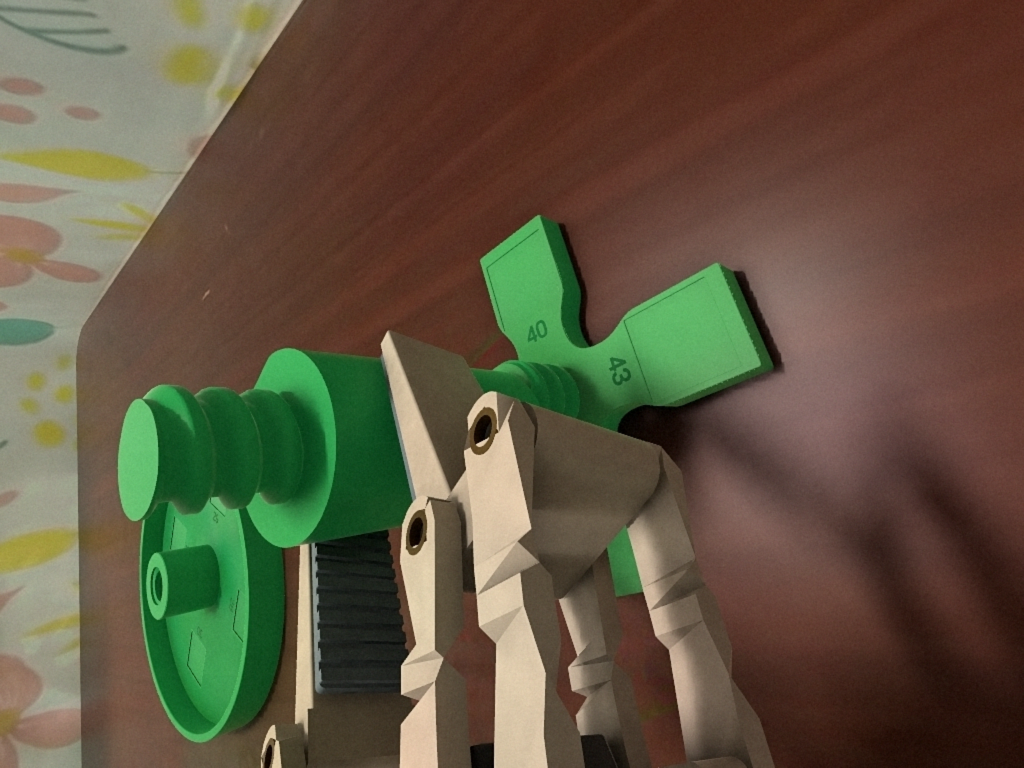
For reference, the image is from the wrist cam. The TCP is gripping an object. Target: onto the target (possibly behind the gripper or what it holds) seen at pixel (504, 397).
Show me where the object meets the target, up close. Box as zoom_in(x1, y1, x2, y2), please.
zoom_in(190, 280, 560, 650)
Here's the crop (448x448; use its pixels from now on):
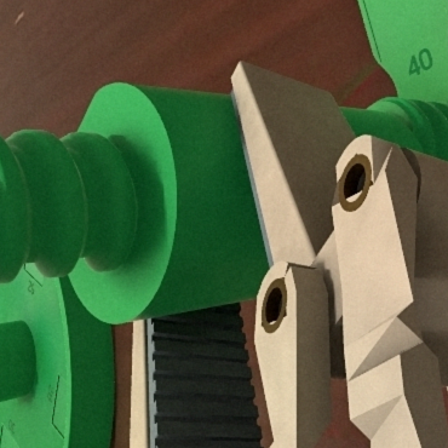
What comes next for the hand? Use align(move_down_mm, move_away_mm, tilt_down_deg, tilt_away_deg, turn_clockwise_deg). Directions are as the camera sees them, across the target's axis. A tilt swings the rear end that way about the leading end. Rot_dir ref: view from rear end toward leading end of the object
align(-12.6, -2.6, 0, 1, 0)
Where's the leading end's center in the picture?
(365, 192)
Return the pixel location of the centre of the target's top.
(381, 142)
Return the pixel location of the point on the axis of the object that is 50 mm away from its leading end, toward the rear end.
(194, 198)
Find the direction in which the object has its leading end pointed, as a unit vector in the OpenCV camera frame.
[0.64, 0.05, 0.76]
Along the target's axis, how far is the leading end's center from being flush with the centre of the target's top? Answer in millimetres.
3.0 mm
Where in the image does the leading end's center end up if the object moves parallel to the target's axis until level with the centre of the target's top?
(373, 192)
